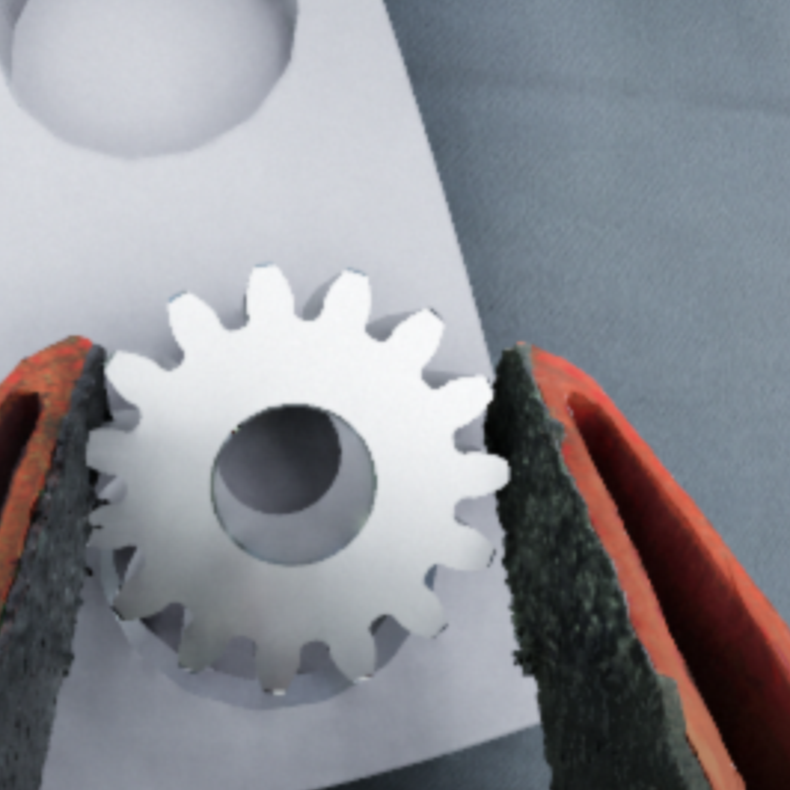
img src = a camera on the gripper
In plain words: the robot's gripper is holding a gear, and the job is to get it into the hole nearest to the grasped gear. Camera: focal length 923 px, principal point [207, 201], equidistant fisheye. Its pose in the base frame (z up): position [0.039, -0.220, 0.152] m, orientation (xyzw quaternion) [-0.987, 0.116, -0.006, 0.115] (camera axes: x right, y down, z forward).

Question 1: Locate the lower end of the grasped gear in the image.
[278, 453]

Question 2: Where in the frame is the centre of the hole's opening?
[271, 548]

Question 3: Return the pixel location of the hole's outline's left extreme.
[97, 546]

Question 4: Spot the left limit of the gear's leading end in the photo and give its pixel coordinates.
[102, 452]

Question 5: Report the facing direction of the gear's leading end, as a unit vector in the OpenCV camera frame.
[0.02, 0.15, 0.99]

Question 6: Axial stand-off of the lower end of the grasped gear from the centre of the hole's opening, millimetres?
Can't tell exactly when looking along the axis: roughly 3 to 16 mm. A side view would help.

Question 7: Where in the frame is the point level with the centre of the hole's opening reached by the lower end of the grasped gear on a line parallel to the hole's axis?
[273, 450]

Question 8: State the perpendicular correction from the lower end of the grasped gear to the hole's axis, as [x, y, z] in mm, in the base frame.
[-3.4, -12.9, 0.0]

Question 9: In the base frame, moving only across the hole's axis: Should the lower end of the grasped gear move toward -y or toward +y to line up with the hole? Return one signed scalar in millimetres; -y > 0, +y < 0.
+13

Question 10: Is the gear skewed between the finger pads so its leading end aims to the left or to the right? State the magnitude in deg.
0°

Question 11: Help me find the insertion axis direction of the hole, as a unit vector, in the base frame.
[0.00, 0.00, -1.00]

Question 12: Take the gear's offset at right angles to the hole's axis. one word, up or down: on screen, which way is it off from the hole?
up

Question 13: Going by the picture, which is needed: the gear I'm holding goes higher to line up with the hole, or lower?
lower

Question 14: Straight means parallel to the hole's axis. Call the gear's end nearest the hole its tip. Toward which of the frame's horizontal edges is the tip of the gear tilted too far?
Toward the top edge

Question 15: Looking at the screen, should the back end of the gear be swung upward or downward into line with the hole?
upward

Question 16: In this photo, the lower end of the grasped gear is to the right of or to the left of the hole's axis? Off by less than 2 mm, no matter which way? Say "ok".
ok
